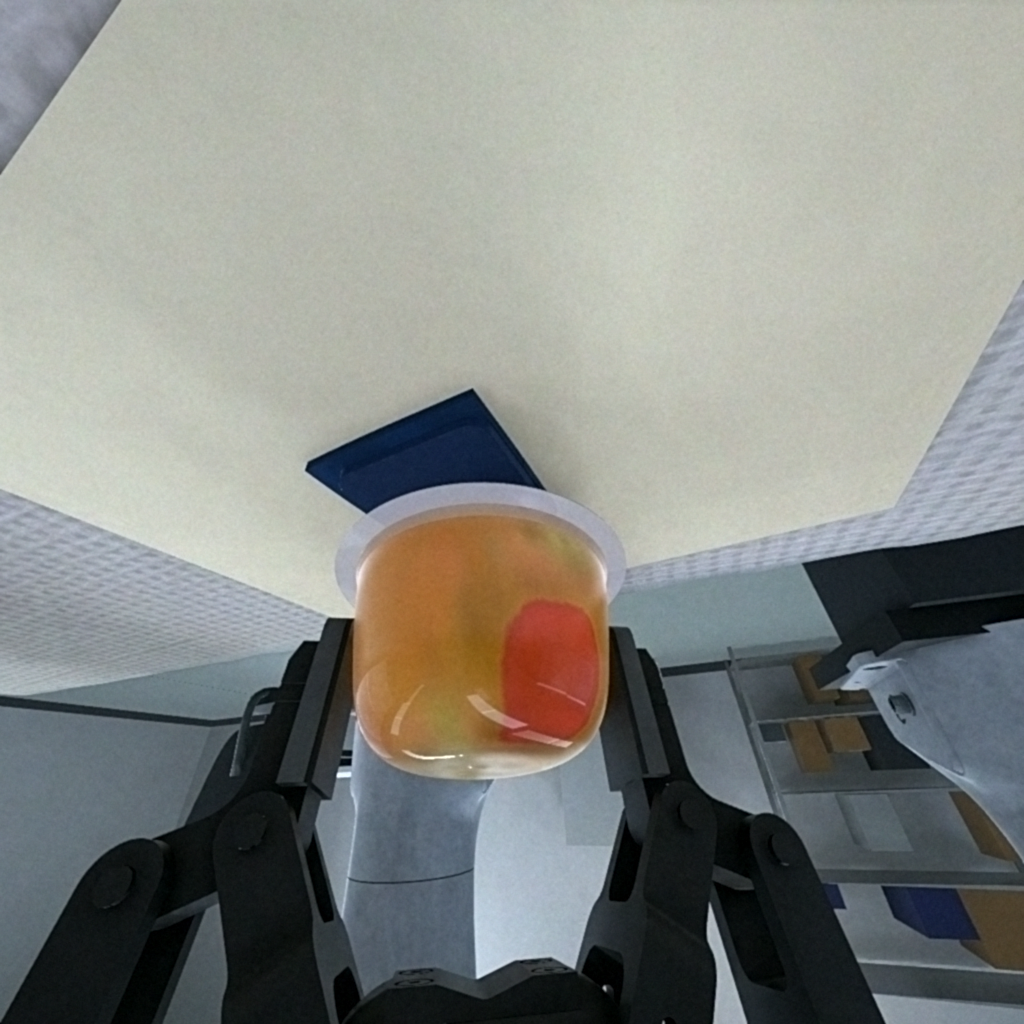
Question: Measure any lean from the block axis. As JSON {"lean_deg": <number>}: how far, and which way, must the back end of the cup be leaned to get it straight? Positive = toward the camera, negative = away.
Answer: {"lean_deg": -8}
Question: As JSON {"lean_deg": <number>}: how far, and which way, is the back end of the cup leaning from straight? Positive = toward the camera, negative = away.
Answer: {"lean_deg": 8}
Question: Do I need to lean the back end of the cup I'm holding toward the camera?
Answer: No.
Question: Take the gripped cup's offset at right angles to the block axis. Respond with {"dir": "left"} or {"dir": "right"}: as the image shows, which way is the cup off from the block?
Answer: {"dir": "right"}
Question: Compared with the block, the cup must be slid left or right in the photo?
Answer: Left
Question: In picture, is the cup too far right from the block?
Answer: Yes
